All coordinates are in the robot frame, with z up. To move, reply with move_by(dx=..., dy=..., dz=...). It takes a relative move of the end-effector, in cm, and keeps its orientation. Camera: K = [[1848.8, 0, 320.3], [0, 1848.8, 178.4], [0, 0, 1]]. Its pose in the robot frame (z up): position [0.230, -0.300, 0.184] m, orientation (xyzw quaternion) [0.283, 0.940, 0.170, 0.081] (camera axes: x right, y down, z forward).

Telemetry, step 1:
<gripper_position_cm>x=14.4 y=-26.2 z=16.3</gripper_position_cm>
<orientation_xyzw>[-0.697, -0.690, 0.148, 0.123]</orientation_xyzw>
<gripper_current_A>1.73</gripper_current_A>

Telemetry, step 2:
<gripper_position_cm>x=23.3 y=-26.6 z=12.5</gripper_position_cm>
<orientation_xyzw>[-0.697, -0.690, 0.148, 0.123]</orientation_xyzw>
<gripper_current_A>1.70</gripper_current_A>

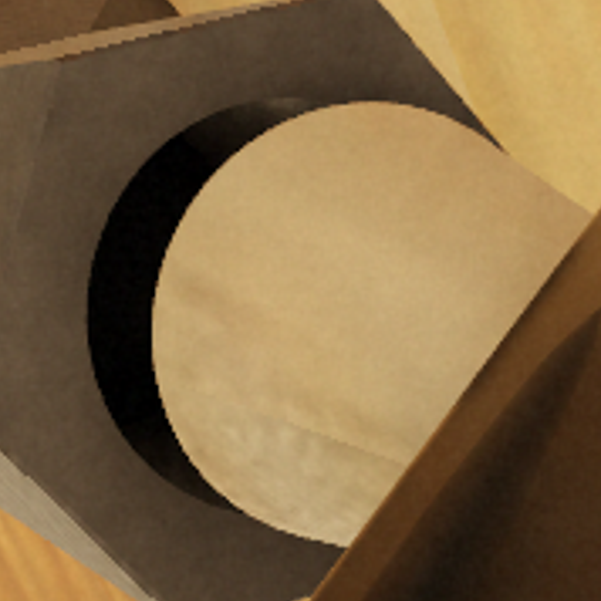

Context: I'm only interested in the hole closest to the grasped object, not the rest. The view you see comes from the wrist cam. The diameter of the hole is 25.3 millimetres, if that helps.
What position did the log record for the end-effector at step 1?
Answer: x=14.4 y=-26.2 z=16.3
